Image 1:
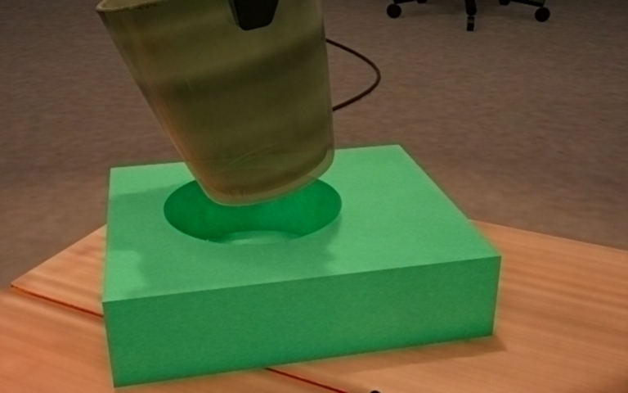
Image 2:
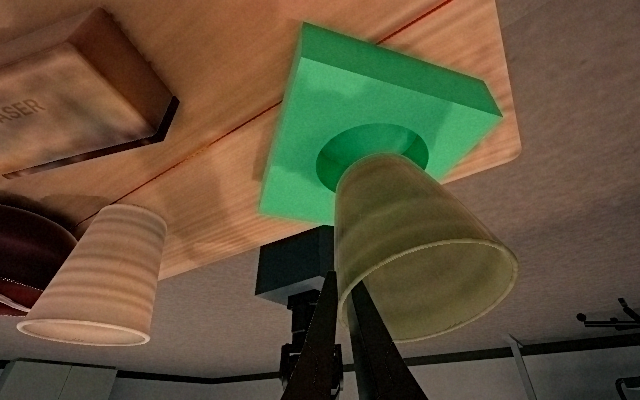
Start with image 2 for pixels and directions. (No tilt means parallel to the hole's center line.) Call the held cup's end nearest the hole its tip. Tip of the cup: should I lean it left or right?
Right.

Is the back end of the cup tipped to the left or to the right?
right

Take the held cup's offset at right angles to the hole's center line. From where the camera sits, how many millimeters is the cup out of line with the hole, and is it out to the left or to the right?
1.7 mm, to the right

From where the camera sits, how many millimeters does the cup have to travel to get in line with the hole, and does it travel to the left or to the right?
1.7 mm, to the left

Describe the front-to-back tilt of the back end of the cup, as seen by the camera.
Leaning toward the camera

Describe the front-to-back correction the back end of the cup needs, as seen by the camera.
Leaning away from the camera

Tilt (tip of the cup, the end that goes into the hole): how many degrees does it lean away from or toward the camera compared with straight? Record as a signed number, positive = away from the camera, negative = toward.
11.9°

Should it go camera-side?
Yes.

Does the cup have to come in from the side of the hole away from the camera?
Yes
